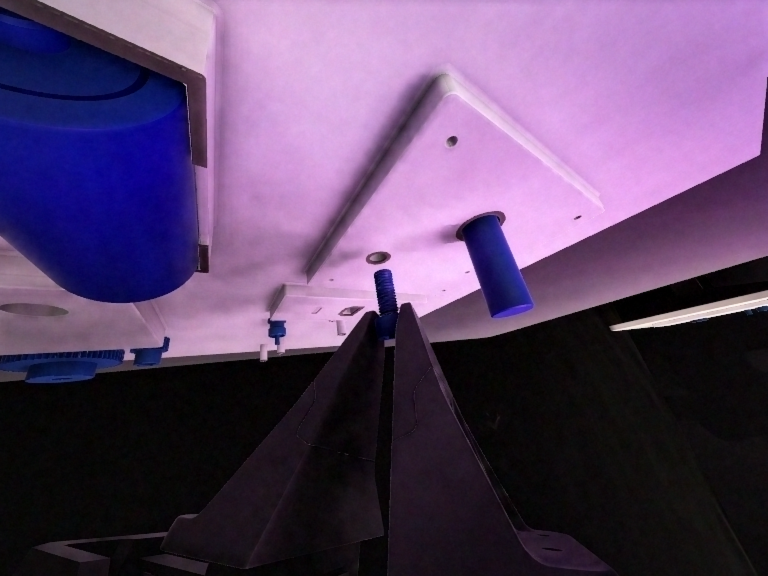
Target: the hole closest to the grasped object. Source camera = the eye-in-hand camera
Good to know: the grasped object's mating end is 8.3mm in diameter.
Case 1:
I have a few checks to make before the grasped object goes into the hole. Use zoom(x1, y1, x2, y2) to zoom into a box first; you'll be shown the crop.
zoom(290, 210, 440, 360)
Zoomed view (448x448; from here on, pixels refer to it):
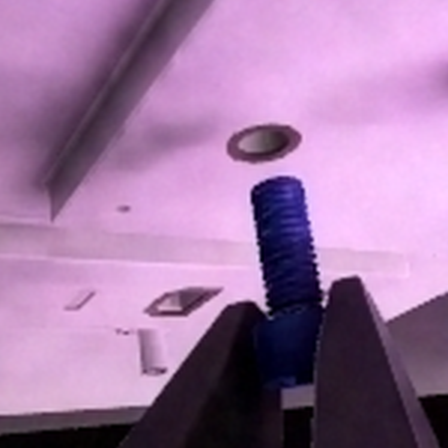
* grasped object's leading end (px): (276, 188)
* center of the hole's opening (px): (263, 144)
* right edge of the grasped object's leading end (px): (304, 183)
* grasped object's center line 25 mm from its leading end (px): (305, 355)
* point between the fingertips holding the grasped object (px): (309, 300)
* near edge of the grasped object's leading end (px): (274, 176)
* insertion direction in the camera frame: [-0.17, -0.92, 0.37]
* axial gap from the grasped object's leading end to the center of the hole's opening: 12.7 mm
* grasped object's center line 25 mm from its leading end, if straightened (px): (307, 353)
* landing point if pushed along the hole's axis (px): (262, 114)
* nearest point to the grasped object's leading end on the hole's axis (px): (276, 213)
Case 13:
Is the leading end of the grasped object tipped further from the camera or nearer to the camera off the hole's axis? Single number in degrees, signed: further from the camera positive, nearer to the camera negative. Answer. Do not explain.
-1.4
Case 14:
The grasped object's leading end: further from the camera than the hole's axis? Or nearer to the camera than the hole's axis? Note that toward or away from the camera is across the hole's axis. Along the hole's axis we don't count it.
nearer
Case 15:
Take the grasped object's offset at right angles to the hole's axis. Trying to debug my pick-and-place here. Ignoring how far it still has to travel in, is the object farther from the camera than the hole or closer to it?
Closer
